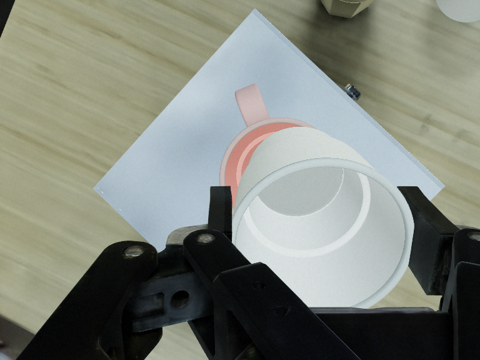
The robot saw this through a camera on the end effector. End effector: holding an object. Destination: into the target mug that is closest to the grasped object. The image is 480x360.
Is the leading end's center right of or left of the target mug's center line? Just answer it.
Right
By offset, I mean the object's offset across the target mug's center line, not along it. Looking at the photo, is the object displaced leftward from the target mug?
No
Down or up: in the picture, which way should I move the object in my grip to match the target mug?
down
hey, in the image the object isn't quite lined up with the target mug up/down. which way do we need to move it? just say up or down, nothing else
down
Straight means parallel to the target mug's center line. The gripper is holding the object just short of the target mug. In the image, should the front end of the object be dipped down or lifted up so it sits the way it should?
down
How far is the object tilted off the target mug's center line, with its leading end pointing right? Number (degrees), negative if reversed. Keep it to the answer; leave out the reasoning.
-5
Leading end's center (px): (296, 174)
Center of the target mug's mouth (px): (279, 178)
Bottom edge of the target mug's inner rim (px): (279, 234)
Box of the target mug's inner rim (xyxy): [224, 122, 336, 234]
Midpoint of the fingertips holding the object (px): (309, 205)
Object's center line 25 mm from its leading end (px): (304, 196)
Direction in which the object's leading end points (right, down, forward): [0.00, -0.38, 0.92]
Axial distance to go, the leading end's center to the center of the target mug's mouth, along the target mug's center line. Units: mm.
Hard to tell from nearly end-on: probably 10 to 34 mm. A look from the side would help.
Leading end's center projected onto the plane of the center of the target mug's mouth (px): (295, 172)
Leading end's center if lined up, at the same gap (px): (279, 180)
